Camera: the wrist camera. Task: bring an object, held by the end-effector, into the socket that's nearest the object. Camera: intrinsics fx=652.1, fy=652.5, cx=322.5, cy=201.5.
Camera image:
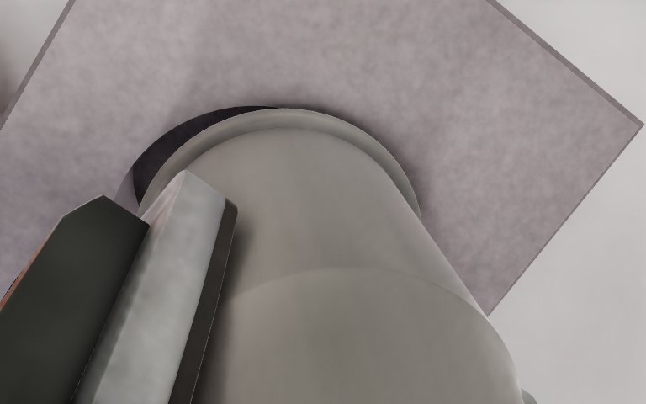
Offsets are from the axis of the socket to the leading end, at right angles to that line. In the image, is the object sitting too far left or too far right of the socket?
Right

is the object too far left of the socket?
no
